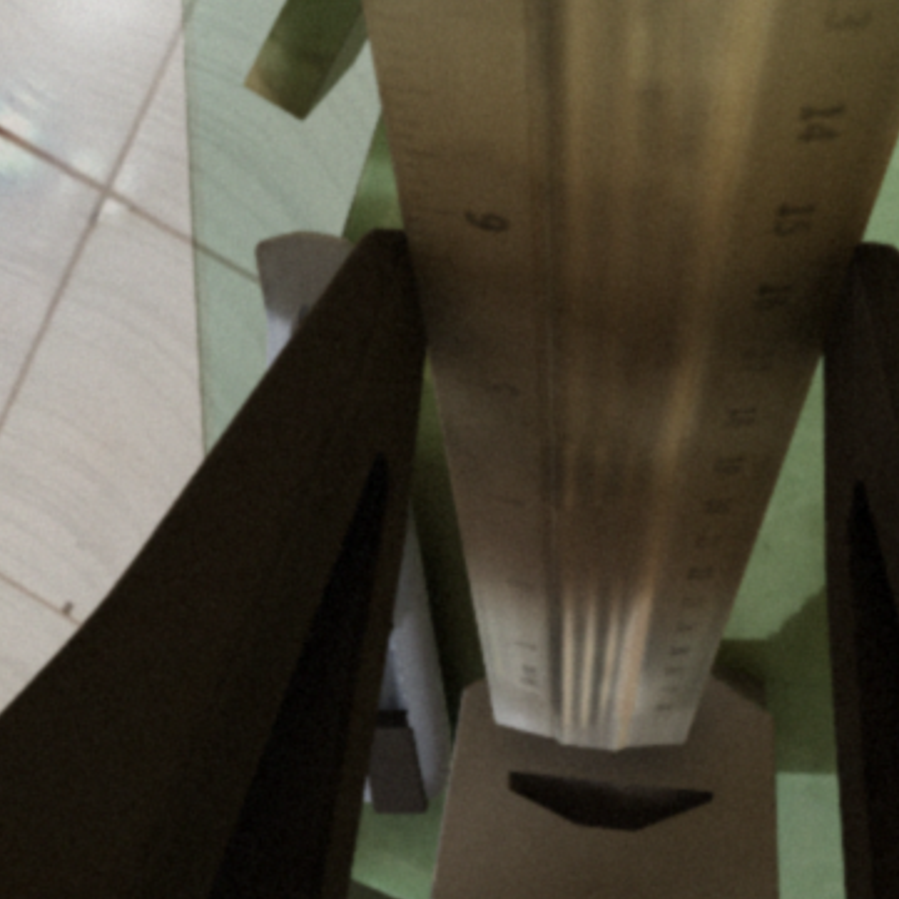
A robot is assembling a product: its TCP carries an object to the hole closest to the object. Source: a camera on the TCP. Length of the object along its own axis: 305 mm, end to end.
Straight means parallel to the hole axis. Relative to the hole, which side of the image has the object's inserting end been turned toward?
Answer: Left

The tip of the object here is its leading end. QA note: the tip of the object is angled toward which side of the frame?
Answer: Left

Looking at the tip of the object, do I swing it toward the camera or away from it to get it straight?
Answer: Toward

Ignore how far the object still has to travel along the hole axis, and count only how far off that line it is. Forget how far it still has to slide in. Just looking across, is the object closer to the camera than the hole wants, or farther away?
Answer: farther away

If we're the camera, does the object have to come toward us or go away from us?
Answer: toward us

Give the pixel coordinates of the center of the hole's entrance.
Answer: (607,804)

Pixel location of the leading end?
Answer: (589,737)

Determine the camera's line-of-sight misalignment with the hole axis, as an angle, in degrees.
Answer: 16.3

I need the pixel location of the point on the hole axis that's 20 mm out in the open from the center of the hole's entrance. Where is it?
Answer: (597,764)

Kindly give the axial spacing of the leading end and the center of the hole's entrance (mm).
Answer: 16.0

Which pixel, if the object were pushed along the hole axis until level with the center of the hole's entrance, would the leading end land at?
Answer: (597,770)

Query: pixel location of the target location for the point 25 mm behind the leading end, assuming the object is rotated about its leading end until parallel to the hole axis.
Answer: (574,677)
